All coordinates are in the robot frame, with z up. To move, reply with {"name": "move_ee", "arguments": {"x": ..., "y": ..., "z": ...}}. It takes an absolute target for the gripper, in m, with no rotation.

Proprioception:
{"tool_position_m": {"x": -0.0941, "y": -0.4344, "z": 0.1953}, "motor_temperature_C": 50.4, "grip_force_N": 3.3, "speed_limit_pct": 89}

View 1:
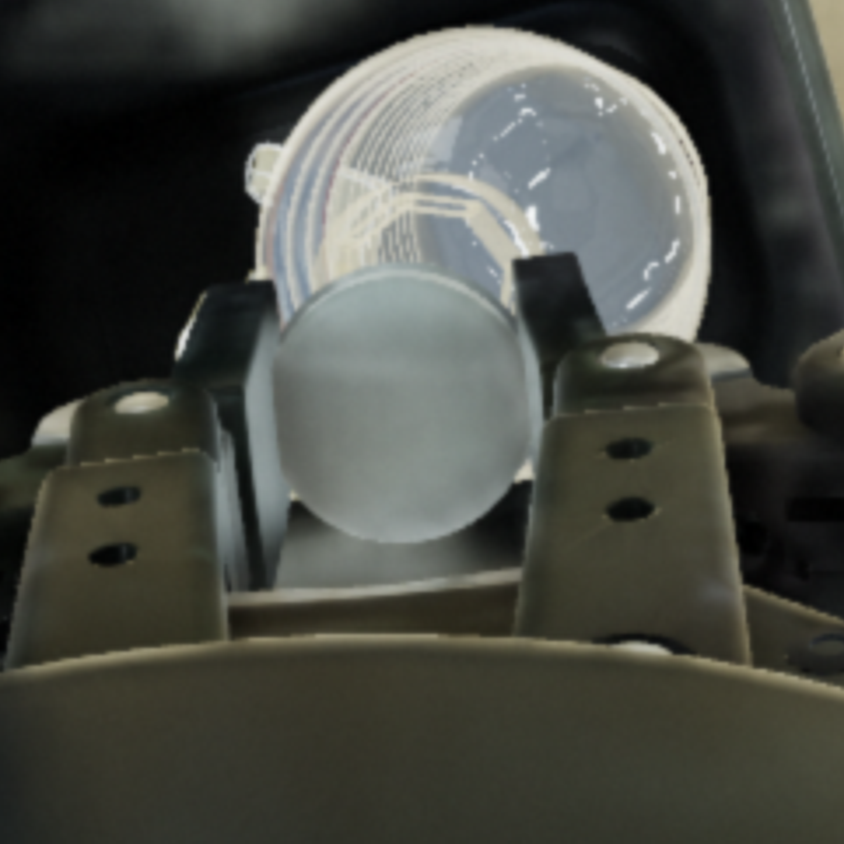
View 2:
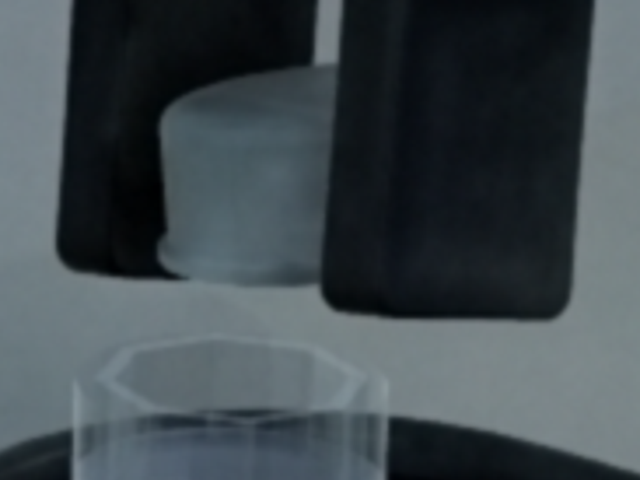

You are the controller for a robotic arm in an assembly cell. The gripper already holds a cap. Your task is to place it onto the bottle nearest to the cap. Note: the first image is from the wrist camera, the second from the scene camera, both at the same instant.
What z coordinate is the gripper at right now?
0.1953
